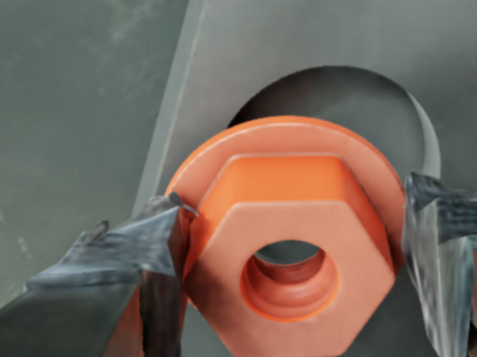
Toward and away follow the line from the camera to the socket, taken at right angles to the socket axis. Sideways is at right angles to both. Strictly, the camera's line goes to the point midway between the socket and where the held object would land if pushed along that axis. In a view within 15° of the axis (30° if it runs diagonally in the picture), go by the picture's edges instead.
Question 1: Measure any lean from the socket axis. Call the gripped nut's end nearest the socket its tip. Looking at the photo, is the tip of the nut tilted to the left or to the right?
To the right.
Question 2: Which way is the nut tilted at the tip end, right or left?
Right
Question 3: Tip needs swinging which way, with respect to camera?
Away from the camera.
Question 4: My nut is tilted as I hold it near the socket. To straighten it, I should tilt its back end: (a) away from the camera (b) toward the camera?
b
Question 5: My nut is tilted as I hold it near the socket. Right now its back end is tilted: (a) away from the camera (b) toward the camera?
a
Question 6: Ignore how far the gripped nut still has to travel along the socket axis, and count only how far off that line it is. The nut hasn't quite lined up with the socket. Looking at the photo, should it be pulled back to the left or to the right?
It should be pulled back to the right.
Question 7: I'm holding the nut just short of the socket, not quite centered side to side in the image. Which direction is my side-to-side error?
Leftward.
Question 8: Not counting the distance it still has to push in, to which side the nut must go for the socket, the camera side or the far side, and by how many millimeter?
To the far side, 8 mm.
